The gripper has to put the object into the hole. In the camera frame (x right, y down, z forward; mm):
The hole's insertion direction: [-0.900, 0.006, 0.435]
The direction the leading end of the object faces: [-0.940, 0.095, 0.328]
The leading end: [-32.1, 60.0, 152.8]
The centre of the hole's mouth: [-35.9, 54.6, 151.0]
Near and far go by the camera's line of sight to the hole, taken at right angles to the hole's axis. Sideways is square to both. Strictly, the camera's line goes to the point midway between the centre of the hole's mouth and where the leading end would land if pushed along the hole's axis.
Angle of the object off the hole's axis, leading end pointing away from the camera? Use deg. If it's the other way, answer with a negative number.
-4
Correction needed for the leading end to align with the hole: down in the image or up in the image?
Up
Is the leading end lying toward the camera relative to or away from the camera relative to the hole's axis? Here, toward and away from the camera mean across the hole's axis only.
Away
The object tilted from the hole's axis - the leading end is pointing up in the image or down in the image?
Down
